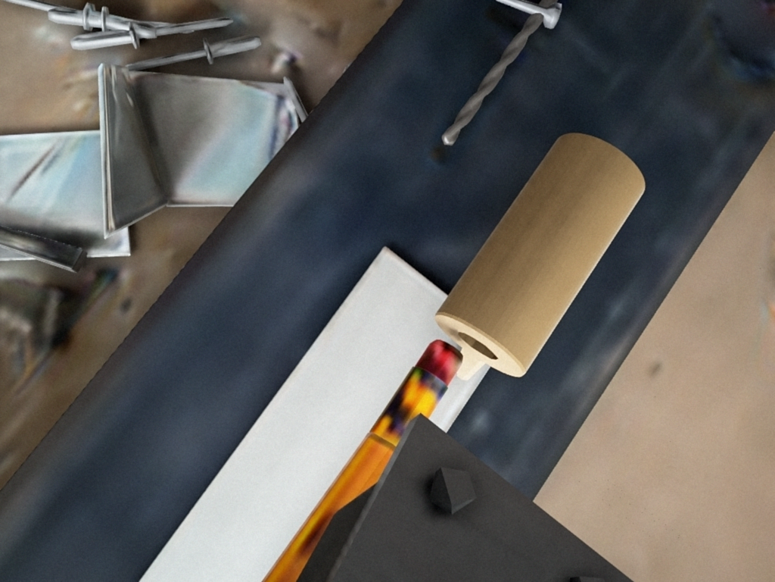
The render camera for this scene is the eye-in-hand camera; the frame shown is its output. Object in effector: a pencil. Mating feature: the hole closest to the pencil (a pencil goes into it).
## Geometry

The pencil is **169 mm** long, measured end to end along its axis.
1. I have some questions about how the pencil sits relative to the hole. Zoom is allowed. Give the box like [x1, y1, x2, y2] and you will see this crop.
[330, 270, 520, 460]
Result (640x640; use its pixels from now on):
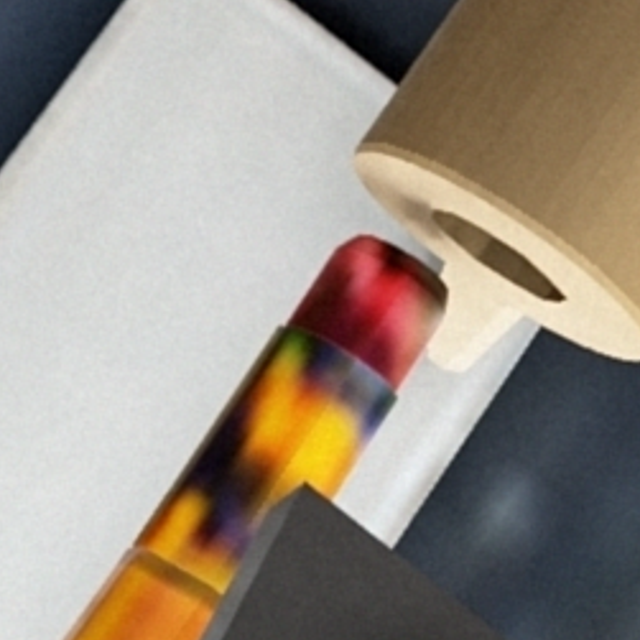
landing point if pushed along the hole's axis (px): [435, 220]
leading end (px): [405, 263]
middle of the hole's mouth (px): [498, 257]
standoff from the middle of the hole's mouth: 3 mm

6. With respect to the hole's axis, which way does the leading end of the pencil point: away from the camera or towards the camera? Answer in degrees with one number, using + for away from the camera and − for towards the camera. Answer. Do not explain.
5.8

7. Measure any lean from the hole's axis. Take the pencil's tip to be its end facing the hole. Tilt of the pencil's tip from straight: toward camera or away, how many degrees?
Away, 5.8°

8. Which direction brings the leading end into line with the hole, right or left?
right

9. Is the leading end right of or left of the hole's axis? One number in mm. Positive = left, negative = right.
4
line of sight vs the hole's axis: 77.9°
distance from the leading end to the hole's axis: 5 mm
